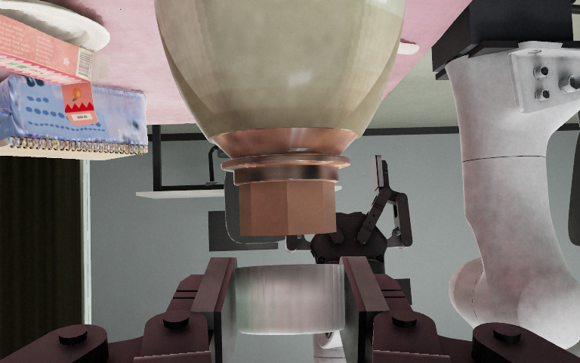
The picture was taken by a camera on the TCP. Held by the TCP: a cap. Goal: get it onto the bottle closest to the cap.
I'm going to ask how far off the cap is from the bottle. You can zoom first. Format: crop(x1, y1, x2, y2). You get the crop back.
crop(200, 210, 350, 360)
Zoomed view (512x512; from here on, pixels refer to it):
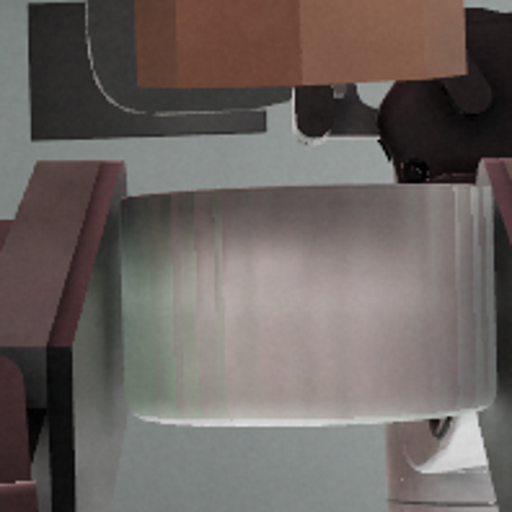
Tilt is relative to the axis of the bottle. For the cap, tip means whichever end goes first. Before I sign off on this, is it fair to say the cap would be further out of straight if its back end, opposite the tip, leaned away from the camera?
No
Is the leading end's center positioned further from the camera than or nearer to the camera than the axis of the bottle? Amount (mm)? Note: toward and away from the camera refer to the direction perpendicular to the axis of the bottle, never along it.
Can't tell exactly from this view: somewhere between 3 mm nearer and 23 mm further. A closer look or another angle would help.
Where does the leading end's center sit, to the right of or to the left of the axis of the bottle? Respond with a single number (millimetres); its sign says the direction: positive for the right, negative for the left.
0
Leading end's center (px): (307, 193)
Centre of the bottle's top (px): (302, 80)
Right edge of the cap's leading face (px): (494, 188)
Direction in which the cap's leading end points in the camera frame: [-0.03, -0.98, 0.19]
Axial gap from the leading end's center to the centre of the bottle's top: 9 mm
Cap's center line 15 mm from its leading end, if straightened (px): (313, 391)
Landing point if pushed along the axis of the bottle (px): (303, 76)
